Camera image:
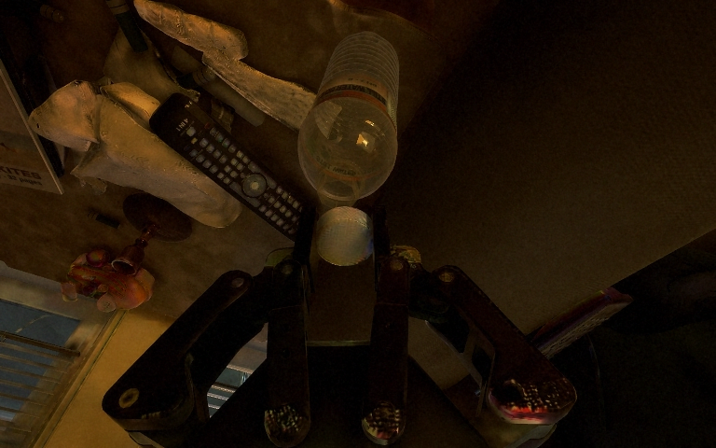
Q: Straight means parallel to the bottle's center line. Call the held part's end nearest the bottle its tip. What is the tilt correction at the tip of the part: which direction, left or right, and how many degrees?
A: Right, 5°
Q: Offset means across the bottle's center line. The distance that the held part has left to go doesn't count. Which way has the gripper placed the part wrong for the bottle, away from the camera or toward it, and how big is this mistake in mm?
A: Toward the camera, 8 mm.
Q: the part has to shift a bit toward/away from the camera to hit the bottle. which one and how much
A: away, 8 mm
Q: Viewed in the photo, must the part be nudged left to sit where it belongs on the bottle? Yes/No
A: Yes
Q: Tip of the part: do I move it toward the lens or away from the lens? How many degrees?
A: Toward the lens, 9°
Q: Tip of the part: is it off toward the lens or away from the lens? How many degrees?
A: Away from the lens, 9°
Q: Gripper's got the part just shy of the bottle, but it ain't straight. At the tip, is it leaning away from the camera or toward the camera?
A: Away
